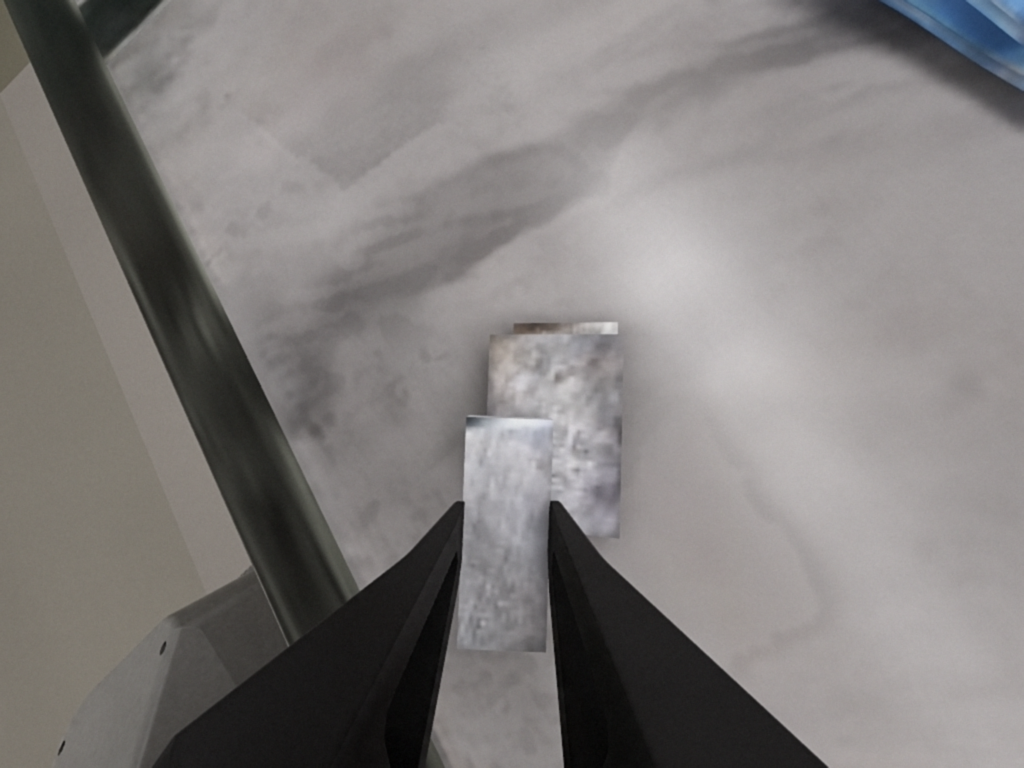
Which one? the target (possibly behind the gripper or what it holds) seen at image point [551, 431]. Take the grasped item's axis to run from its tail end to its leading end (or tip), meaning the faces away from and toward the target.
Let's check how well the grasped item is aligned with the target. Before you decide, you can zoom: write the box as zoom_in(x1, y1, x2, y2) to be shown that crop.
zoom_in(240, 218, 790, 768)
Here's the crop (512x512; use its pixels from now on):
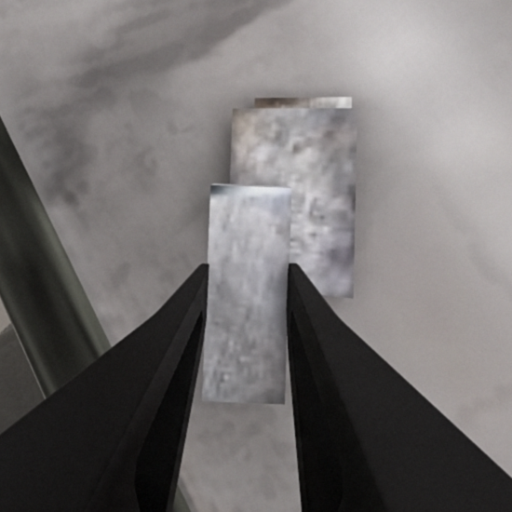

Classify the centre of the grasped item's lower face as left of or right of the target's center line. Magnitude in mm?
Left, 15.0 mm

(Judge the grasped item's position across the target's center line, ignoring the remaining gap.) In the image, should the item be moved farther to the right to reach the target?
Yes

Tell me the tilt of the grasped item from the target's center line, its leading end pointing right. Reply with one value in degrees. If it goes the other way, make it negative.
-11

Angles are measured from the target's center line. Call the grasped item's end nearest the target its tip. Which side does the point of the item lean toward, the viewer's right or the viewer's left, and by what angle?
The viewer's left, 11°

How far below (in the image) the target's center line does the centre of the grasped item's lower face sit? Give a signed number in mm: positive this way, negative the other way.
30.9

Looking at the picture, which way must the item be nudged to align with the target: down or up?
Up
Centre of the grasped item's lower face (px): [247, 284]
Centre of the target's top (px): [290, 198]
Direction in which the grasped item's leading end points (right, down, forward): [0.01, 0.03, 1.00]
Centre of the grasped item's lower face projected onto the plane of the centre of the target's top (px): [253, 274]
